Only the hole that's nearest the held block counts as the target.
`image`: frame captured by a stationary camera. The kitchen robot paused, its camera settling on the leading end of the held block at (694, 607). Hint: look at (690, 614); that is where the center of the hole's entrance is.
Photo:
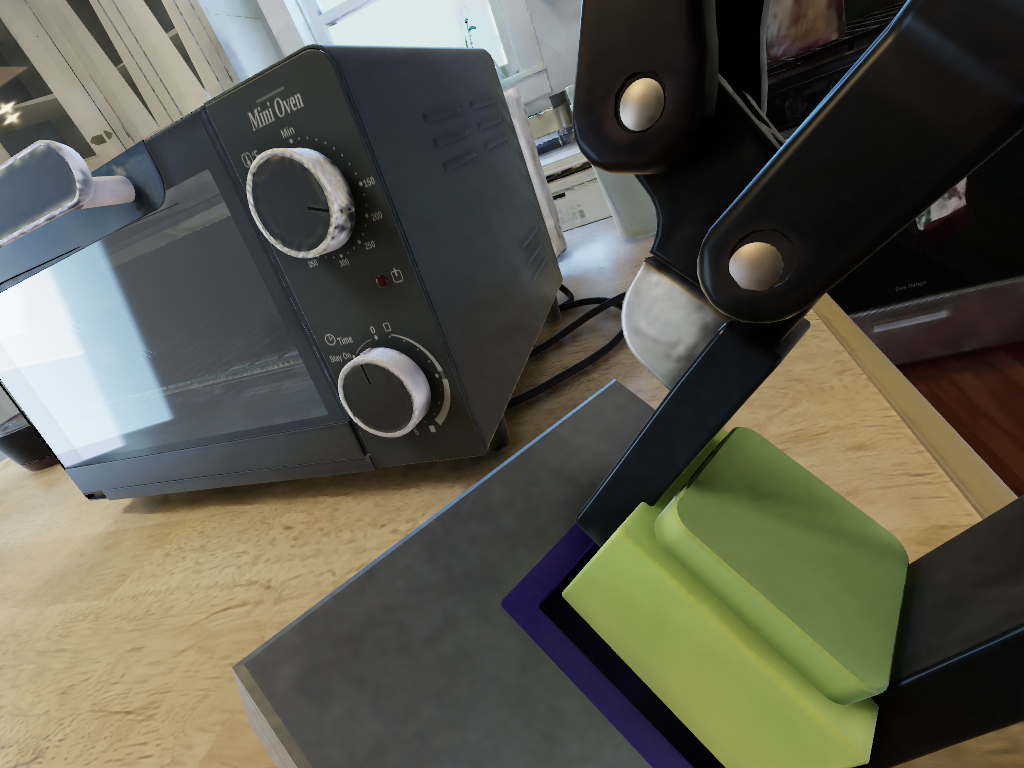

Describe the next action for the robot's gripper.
It's lined up and straight, so guide it straight in.

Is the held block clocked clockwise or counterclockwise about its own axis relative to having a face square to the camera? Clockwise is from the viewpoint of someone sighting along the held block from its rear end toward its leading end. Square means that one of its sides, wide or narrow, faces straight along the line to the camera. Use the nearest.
Counterclockwise

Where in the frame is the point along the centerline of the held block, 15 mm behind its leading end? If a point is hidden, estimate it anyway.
(753, 564)

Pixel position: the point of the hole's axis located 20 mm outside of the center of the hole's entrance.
(770, 555)

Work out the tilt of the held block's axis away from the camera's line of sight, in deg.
42

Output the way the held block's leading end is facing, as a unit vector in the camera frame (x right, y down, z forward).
[-0.30, 0.70, 0.65]

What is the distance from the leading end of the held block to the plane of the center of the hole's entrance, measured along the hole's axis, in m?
0.0016

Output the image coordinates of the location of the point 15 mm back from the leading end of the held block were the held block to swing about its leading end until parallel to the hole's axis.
(752, 564)

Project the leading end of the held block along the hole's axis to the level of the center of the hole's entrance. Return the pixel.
(688, 611)

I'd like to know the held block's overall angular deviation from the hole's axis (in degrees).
1
